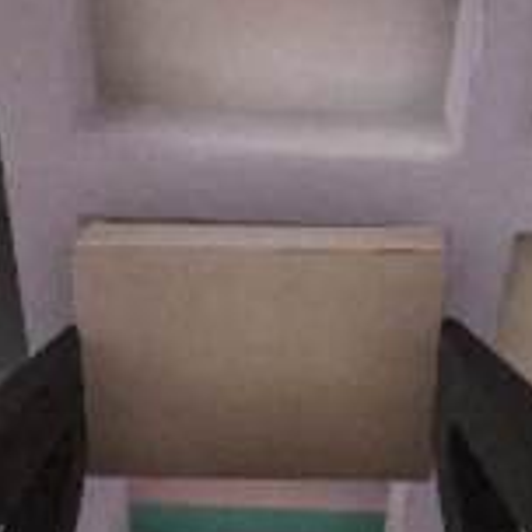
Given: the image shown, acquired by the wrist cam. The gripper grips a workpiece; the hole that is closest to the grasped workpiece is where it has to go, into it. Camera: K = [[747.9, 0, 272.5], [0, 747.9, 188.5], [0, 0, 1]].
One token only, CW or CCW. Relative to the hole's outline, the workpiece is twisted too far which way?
CCW
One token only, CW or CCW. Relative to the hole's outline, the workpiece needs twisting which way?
CW
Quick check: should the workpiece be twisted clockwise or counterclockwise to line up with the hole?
clockwise
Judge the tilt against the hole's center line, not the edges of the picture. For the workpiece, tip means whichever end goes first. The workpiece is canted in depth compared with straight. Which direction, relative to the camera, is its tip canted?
Away from the camera
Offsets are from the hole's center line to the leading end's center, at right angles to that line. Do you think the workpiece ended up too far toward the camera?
Yes
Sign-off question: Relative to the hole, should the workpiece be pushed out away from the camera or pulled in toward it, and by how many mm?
Out away from the camera, 2.5 mm
